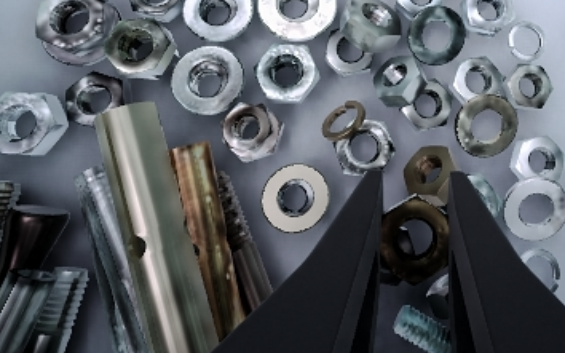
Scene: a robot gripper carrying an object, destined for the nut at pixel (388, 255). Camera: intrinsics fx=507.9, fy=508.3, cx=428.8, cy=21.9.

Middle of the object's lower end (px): (414, 235)
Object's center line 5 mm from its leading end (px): (414, 238)

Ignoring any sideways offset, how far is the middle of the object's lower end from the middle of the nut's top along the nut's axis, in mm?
Can't tell exactly when looking along the axis: roughly 11 to 26 mm. A side view would settle it.
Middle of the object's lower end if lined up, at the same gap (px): (395, 268)
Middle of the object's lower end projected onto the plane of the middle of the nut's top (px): (405, 226)

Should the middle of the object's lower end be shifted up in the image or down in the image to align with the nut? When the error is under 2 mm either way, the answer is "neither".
Down

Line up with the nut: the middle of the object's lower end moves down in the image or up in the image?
Down
